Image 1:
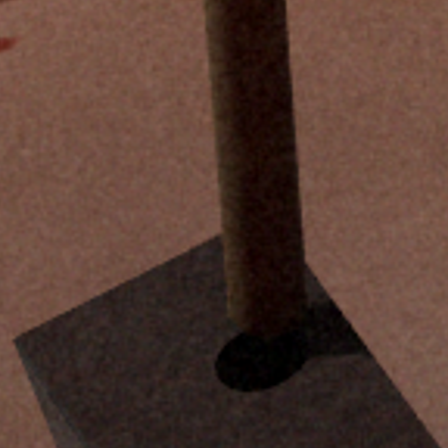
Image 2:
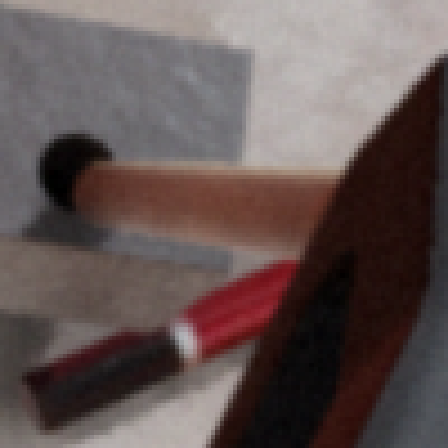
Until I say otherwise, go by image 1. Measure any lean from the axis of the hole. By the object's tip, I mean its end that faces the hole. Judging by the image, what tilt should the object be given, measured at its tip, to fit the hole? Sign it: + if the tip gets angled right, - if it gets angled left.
14°
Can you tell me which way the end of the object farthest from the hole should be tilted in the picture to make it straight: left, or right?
Left
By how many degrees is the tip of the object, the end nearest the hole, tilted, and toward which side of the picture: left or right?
14° to the left
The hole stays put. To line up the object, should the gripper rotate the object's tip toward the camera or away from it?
Rotate the tip 5° away from the camera.
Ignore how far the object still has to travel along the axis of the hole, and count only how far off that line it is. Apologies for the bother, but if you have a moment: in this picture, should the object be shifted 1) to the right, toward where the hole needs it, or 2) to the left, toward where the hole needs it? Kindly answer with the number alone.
2
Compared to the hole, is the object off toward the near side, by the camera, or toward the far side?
Toward the far side, 3.2 mm.
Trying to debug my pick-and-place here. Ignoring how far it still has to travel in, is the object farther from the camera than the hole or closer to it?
Farther
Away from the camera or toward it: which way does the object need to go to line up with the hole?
toward
